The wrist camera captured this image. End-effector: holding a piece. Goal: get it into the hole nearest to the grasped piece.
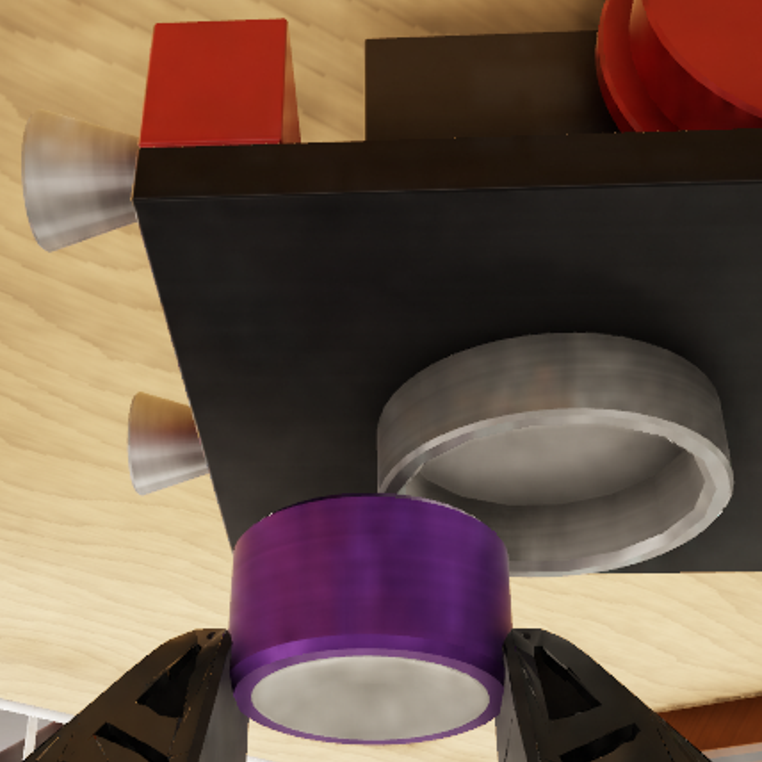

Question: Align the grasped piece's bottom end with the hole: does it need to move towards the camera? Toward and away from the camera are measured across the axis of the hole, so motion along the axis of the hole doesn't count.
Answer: Yes

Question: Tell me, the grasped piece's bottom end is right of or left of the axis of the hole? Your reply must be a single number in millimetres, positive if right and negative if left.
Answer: -12

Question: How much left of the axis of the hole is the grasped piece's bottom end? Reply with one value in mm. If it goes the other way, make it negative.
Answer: 12

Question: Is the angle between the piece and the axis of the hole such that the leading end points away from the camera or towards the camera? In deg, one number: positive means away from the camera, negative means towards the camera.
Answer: 1
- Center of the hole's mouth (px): (552, 505)
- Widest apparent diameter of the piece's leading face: 273 px
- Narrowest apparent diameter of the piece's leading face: 124 px
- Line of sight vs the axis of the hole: 62°
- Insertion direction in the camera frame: [0.02, -0.85, 0.53]
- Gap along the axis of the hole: 3 mm
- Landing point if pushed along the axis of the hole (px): (370, 516)
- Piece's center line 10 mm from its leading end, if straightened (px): (369, 702)
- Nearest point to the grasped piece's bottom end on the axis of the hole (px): (556, 545)
